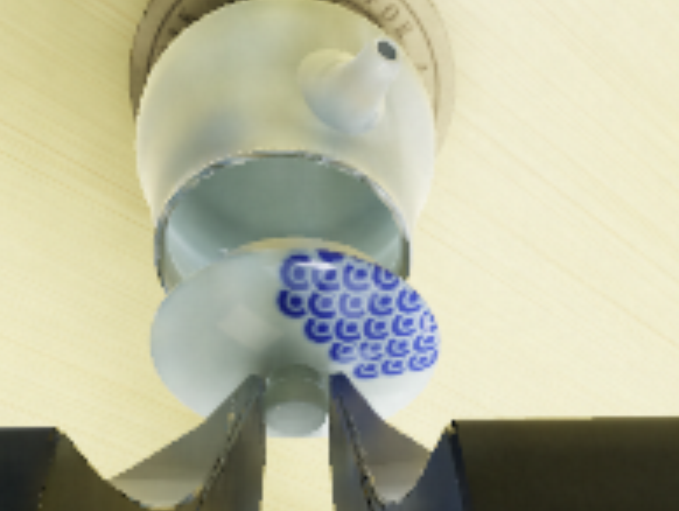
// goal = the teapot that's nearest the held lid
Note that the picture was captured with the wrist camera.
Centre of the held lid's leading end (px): [296, 319]
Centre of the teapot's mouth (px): [283, 265]
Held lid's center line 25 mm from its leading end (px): [294, 408]
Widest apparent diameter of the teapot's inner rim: 242 px
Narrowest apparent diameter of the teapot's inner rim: 190 px
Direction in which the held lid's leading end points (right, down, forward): [-0.01, -0.75, 0.66]
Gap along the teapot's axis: 1.5 cm
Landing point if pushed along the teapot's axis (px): [296, 276]

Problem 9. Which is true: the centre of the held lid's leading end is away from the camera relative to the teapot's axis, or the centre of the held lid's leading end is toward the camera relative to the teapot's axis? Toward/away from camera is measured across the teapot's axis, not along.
Away

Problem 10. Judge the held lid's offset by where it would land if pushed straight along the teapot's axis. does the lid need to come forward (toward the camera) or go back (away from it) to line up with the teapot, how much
forward, 3 mm

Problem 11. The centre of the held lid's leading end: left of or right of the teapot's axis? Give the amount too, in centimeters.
Right, 0.3 cm

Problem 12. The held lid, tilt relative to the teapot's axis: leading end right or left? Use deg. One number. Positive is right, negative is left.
0.2

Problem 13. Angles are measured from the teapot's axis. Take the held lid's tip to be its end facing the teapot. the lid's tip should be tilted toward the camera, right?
no
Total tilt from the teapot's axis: 4.6°
